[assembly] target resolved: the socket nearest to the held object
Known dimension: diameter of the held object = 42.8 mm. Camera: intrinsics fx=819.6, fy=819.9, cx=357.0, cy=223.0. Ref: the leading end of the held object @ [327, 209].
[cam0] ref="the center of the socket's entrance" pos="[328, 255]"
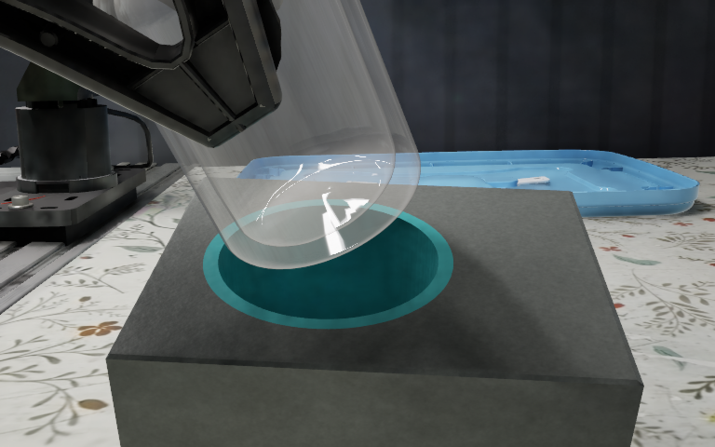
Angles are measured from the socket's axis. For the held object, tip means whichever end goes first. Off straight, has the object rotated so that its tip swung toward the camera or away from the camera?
Away from the camera

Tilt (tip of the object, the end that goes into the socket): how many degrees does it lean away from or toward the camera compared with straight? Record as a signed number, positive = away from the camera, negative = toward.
5°

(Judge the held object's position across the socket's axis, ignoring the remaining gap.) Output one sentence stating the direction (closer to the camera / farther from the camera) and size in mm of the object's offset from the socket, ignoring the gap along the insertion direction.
The object is 5 mm farther from the camera.

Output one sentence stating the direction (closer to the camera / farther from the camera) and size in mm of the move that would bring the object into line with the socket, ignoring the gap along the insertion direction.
Move it 5 mm closer to the camera.

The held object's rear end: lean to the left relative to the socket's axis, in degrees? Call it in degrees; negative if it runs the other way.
22

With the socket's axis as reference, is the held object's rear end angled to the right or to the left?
Left

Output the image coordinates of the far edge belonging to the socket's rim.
[328, 205]

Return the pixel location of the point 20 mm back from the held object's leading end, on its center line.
[288, 127]

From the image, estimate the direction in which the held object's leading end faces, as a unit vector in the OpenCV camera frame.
[0.36, 0.78, 0.52]

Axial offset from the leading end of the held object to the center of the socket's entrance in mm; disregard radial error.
8 mm

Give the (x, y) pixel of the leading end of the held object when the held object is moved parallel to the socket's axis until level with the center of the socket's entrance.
[327, 244]
